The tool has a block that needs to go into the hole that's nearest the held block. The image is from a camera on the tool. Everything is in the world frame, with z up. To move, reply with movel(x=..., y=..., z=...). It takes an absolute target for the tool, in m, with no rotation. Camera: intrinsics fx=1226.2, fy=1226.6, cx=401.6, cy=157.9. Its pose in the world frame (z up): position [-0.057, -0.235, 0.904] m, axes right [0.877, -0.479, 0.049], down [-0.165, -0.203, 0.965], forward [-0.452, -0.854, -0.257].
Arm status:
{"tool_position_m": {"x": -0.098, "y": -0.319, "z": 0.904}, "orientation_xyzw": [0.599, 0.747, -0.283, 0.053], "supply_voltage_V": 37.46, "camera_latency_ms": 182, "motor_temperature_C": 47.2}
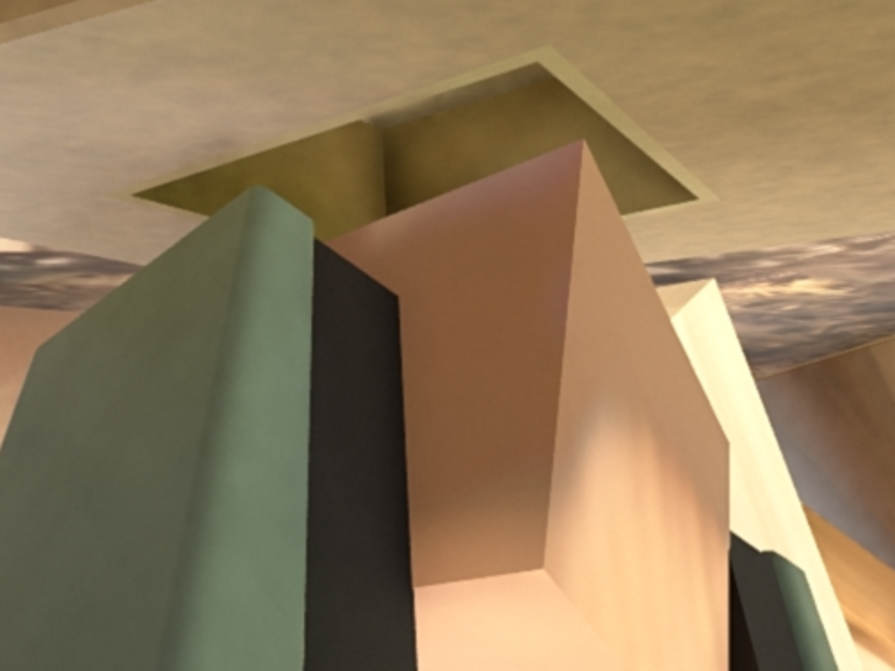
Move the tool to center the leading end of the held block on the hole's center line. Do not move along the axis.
movel(x=-0.099, y=-0.316, z=0.904)
